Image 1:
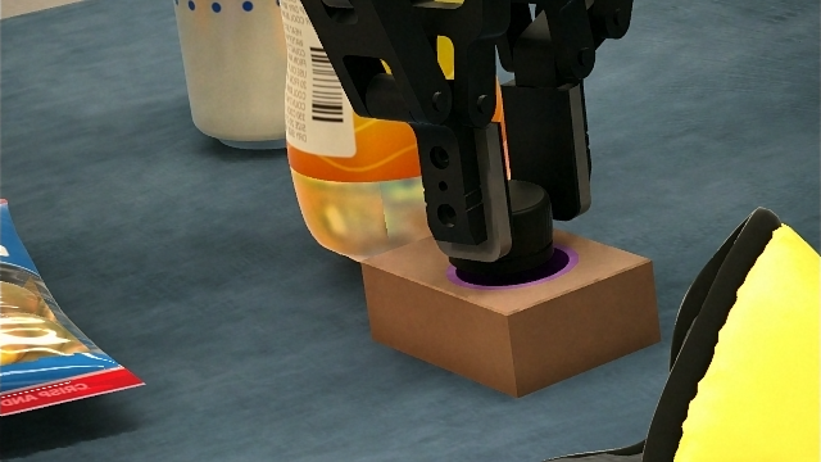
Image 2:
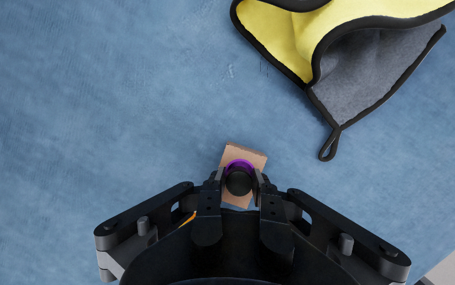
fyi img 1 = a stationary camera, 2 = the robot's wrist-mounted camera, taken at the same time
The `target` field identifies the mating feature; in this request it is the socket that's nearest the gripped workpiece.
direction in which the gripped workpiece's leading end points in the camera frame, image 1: [0.09, 0.93, 0.36]
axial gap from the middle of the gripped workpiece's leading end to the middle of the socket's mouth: 2 mm
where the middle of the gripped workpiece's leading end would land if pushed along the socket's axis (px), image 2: [238, 177]
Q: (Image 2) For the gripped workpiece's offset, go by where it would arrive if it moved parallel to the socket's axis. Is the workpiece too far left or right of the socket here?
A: left
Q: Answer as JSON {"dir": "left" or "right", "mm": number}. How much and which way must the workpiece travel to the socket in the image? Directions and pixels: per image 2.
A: {"dir": "right", "mm": 2}
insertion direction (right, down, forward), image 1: [0.13, 0.94, 0.32]
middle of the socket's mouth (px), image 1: [512, 265]
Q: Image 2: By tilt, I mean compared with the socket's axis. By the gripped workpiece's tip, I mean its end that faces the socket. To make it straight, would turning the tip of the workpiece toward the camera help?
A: Yes
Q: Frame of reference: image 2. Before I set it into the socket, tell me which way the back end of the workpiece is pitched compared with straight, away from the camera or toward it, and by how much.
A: Toward the camera by 3.5°
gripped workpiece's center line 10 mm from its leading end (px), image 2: [238, 181]
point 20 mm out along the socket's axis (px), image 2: [240, 181]
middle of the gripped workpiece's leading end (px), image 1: [501, 255]
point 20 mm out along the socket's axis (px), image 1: [503, 196]
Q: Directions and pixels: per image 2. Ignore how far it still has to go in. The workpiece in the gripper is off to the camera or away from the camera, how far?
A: Away from the camera, 4 mm.
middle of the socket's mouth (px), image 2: [239, 173]
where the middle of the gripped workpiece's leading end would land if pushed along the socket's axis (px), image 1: [502, 261]
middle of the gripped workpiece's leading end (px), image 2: [238, 178]
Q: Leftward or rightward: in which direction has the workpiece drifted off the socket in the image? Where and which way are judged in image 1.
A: Leftward
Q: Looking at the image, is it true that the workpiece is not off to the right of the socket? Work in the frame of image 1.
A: Yes
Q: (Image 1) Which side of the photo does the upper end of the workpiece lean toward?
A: The right.
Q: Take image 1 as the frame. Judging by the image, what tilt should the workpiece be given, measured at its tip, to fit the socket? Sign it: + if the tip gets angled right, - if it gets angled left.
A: 2.6°
